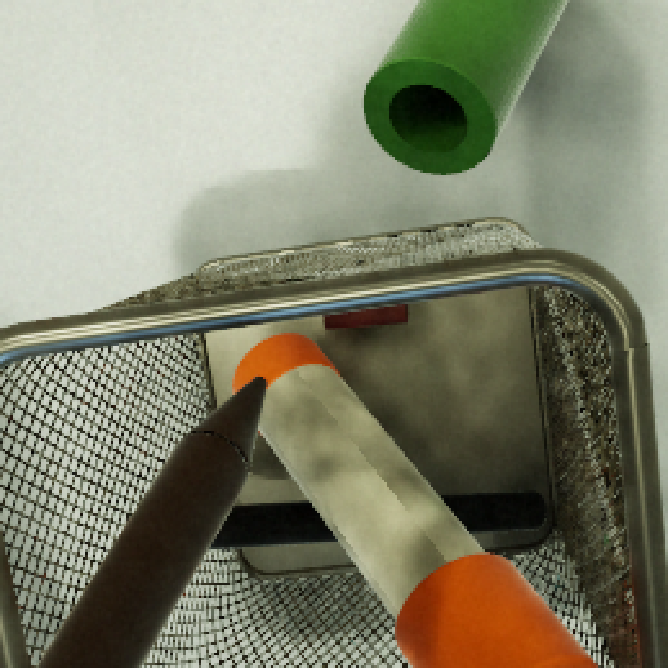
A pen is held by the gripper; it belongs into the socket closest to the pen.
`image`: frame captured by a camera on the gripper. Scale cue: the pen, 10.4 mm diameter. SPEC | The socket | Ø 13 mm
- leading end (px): (261, 380)
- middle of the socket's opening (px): (427, 119)
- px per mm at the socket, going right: 6.4
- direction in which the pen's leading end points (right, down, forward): [0.38, -0.63, 0.68]
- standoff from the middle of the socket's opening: 56 mm
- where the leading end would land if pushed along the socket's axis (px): (400, 139)
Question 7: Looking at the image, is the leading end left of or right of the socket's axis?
left
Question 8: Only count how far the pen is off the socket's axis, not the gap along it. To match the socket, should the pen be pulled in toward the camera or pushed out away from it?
Pulled in
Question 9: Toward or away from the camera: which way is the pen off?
Away from the camera
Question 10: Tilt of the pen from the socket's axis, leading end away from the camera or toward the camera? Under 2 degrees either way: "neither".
away
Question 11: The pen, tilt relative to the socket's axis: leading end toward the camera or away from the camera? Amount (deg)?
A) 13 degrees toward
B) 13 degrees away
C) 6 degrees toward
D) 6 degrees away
D
